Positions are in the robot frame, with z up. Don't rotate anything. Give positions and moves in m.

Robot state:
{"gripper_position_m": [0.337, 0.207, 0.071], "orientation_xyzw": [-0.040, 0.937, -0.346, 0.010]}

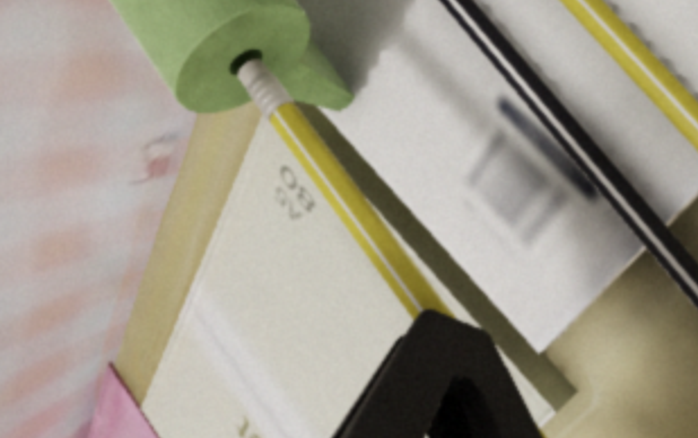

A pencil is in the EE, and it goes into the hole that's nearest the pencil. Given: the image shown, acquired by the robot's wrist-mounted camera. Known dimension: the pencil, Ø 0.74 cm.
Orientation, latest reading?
[-0.040, 0.937, -0.346, 0.010]
